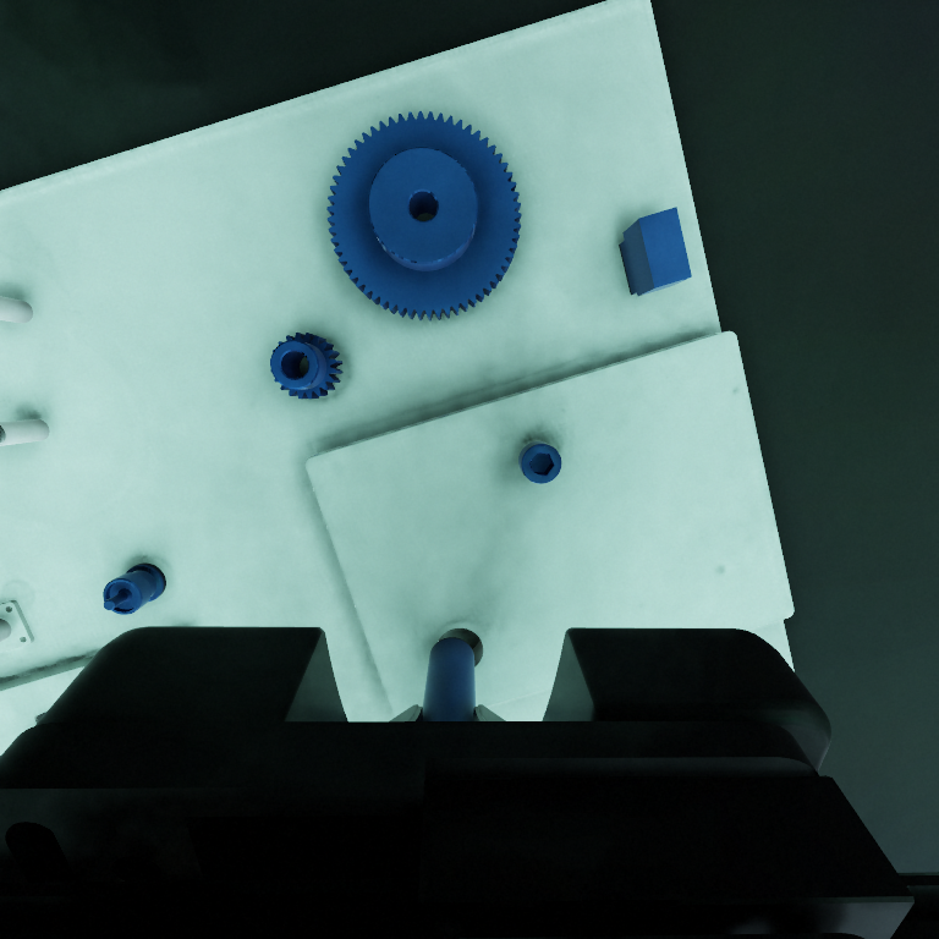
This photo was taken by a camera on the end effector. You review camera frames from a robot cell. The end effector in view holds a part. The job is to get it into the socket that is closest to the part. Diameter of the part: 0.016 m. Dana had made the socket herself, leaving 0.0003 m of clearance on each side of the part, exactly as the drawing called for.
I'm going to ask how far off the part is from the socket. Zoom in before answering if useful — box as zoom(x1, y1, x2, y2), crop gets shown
zoom(380, 580, 520, 720)
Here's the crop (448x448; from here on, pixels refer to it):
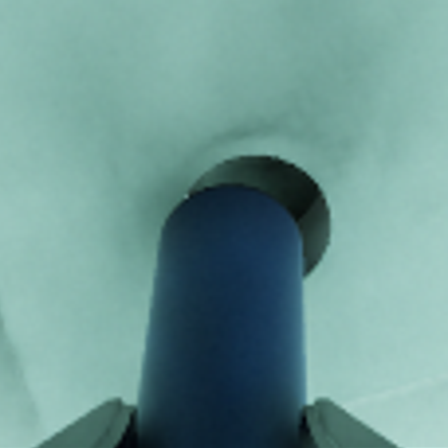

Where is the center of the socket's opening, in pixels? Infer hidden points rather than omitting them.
[254, 226]

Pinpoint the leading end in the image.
[230, 248]

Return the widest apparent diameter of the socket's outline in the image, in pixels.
151

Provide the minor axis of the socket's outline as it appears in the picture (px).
138

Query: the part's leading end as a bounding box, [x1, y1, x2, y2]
[158, 181, 302, 315]

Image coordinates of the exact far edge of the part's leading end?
[231, 315]

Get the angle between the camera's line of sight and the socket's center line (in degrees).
28

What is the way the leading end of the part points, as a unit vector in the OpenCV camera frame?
[-0.01, -0.15, 0.99]

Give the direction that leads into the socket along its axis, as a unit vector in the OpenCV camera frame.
[-0.03, -0.15, 0.99]

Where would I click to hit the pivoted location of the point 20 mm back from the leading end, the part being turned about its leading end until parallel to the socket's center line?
[230, 350]

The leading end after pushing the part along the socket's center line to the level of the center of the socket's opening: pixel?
[230, 242]

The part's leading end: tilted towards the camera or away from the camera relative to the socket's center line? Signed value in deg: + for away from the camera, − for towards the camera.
0

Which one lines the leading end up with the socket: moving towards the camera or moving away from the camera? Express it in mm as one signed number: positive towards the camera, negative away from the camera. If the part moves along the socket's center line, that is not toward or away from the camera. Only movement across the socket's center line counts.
+2

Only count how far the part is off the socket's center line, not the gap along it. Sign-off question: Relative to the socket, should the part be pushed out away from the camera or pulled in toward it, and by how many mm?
In toward the camera, 2 mm
